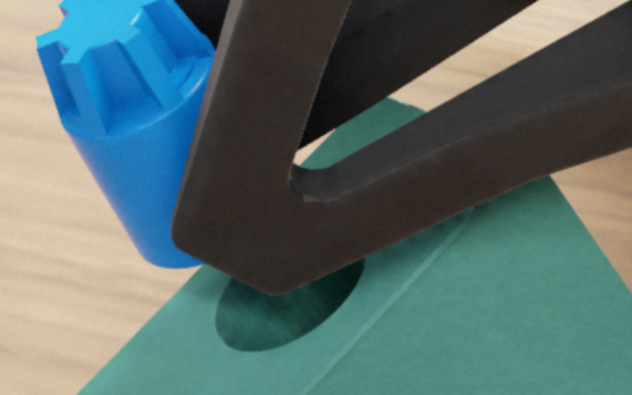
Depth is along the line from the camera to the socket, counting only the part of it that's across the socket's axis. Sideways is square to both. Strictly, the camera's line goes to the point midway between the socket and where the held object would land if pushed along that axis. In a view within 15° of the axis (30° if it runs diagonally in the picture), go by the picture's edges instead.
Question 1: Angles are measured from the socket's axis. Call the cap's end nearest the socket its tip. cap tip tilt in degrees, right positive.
-7
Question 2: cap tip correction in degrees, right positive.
7
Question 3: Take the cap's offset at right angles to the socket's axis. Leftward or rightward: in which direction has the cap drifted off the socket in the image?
Leftward
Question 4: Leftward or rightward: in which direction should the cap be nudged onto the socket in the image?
Rightward
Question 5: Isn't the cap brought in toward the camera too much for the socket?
No
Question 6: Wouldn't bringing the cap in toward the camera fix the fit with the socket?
Yes
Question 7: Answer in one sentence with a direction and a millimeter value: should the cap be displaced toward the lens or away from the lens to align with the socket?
It should be displaced 1 mm toward the lens.
